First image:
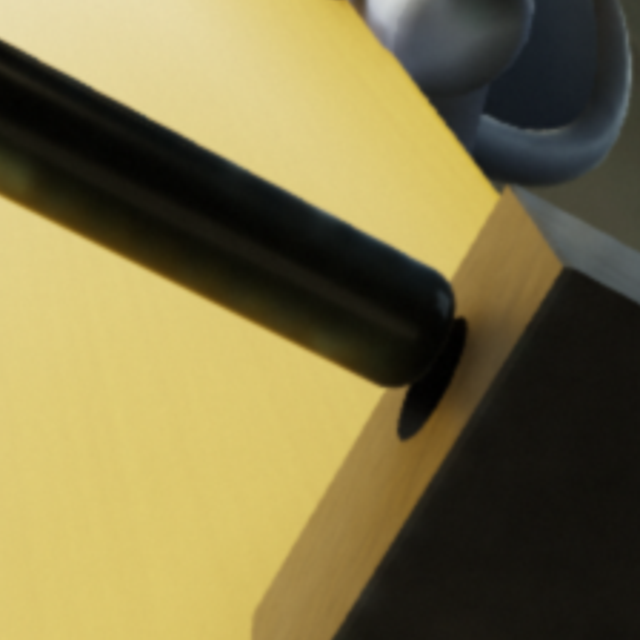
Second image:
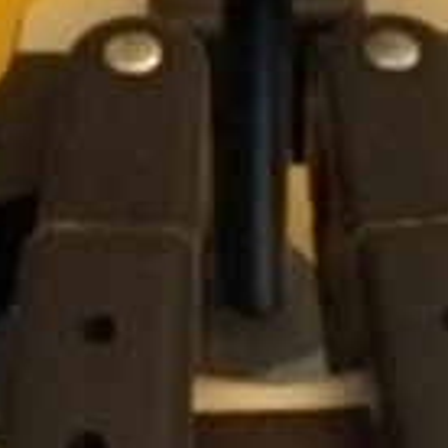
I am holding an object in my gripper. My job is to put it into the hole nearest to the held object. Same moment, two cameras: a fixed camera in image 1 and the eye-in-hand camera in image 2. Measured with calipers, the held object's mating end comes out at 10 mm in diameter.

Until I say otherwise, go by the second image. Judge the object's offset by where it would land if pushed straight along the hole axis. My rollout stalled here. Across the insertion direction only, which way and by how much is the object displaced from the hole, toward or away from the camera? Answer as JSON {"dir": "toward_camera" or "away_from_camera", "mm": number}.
{"dir": "toward_camera", "mm": 3.2}

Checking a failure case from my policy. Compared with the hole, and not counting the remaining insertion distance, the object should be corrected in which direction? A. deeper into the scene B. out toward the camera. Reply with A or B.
A
